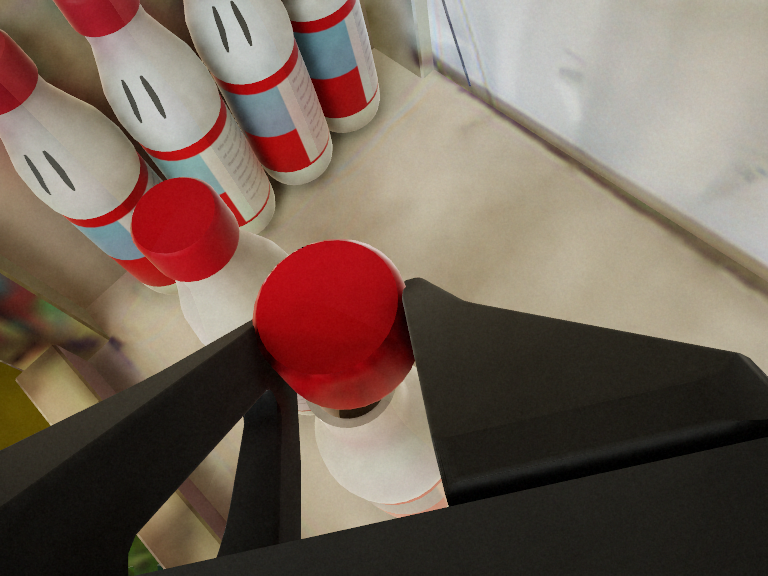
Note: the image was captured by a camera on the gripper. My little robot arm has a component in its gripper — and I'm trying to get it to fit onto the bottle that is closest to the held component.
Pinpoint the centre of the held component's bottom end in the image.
(348, 337)
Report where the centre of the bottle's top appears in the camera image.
(349, 379)
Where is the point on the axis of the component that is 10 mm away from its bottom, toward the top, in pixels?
(333, 315)
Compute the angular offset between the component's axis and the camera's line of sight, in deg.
25°
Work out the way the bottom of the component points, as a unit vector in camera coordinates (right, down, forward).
[0.19, 0.42, 0.89]
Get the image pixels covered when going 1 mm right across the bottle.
4.5
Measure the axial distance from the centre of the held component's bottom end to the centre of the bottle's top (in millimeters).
33.6 mm
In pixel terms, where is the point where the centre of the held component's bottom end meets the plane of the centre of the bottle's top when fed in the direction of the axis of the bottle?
(378, 388)
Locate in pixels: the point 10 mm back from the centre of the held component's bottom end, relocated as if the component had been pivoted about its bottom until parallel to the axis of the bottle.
(335, 317)
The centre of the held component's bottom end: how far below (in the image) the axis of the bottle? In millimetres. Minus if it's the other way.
2.1
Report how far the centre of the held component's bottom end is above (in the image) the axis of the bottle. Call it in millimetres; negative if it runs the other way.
-2.1
